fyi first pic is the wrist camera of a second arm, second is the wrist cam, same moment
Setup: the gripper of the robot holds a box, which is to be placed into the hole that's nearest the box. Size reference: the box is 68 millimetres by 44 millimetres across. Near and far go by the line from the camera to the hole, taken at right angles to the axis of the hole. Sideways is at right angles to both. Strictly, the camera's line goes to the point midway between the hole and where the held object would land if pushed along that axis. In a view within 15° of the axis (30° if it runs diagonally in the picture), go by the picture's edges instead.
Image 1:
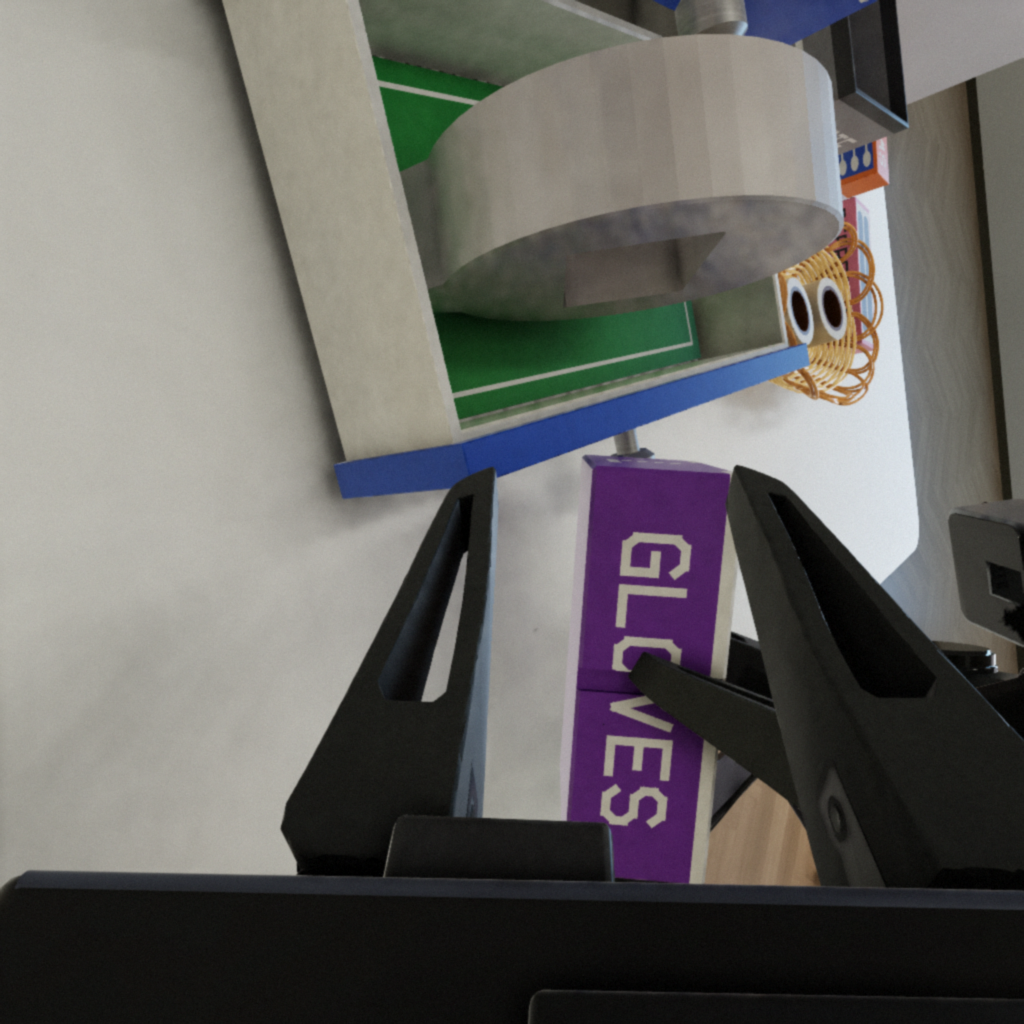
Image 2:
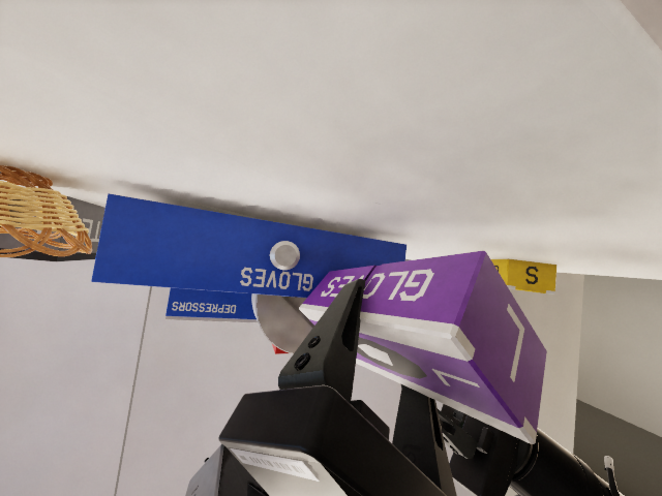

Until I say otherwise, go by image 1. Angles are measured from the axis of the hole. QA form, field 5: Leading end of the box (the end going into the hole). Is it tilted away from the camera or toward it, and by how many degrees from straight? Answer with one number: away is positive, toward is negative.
-2°
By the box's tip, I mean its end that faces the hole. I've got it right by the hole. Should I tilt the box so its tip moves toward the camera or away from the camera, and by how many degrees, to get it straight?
Tip away from the camera, 2°
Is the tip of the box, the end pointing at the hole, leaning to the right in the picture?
Yes
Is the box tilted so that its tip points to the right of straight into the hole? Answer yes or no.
yes
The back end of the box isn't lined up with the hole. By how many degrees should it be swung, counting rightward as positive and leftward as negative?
+11°
